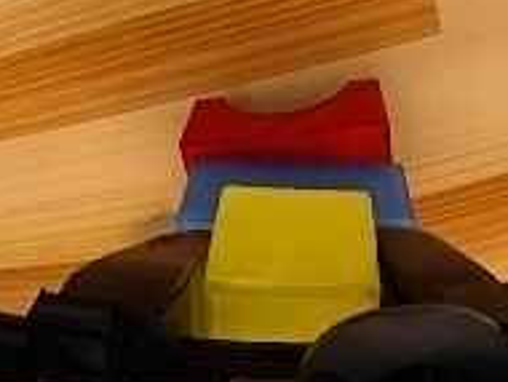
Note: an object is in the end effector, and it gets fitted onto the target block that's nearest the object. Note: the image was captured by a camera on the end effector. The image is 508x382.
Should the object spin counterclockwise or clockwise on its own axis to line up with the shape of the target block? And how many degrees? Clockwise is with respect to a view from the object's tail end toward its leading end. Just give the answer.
counterclockwise, 2.0°
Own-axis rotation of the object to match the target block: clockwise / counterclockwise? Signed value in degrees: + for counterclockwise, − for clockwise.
2.0
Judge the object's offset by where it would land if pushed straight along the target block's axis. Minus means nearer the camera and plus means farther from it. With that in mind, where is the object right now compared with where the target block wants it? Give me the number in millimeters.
-20.7 mm
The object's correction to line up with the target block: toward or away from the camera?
Away
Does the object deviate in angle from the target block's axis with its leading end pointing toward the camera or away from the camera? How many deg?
toward, 0.3°
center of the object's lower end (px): (294, 238)
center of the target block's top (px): (295, 263)
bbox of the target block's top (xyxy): [174, 216, 418, 300]
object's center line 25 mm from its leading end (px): (290, 323)
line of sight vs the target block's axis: 42.1°
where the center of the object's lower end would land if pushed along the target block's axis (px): (295, 199)
